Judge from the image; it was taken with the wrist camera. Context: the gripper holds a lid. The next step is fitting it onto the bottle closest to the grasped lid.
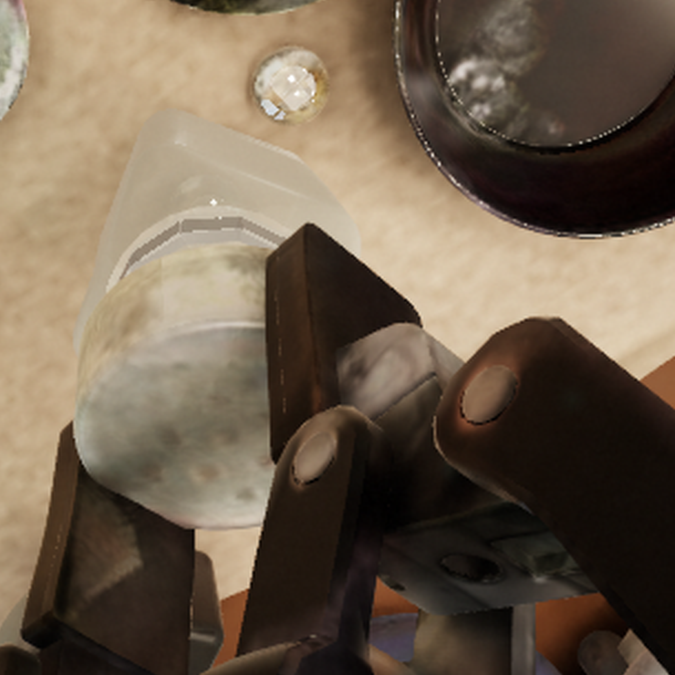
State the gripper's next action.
Swing the lid's back end 26° to the near side, pivoting on its leading end. Shift the lid 0.0015 m to the far side. Then guide it straight on.
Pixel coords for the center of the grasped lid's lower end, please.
(222, 355)
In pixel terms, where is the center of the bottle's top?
(219, 340)
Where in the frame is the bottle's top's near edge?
(209, 226)
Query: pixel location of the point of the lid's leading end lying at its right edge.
(367, 343)
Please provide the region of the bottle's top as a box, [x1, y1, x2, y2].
[104, 227, 332, 446]
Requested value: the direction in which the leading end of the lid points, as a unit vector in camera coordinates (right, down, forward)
[-0.06, -0.71, 0.70]
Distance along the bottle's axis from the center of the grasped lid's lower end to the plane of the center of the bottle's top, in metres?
0.0115 m
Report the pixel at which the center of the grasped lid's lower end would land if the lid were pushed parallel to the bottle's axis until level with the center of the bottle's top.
(220, 331)
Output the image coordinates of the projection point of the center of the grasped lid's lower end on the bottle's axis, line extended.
(221, 365)
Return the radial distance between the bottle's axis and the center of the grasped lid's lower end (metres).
0.0016
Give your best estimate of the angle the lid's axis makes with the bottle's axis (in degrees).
26
